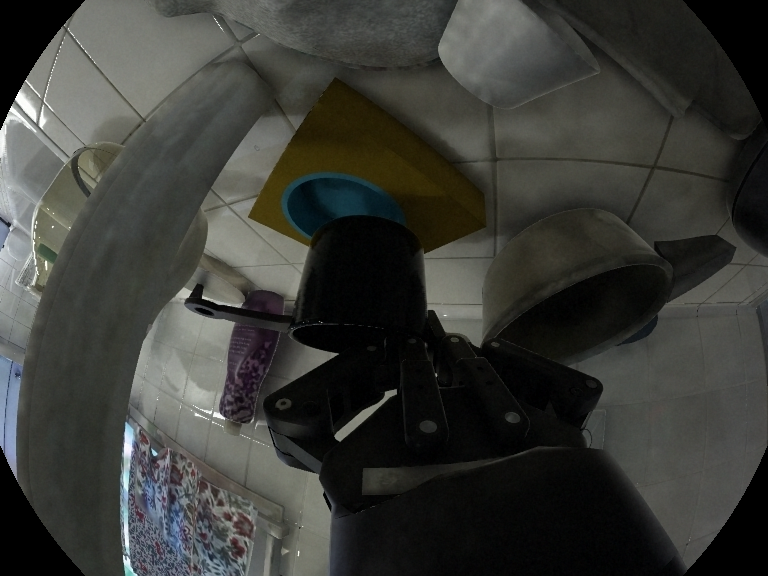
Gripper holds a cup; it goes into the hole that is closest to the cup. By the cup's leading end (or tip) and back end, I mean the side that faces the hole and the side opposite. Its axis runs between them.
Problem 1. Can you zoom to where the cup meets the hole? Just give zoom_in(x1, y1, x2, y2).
zoom_in(250, 140, 520, 410)
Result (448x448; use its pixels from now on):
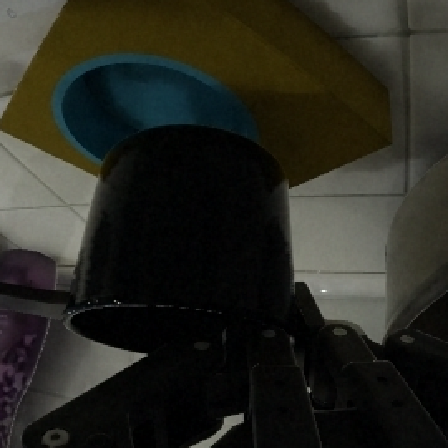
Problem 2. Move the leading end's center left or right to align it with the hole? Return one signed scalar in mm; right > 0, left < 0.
-20.3
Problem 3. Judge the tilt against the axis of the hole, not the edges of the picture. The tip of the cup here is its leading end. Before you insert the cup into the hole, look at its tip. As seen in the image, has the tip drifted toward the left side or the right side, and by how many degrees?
The left side, 5 degrees
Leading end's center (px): (194,178)
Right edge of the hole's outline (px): (244,154)
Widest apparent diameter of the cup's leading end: 181 px
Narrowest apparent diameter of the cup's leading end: 97 px
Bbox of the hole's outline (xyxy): [62, 62, 247, 182]
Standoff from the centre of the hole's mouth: 16.6 mm
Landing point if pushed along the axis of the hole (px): (202,143)
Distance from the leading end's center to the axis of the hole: 20.3 mm
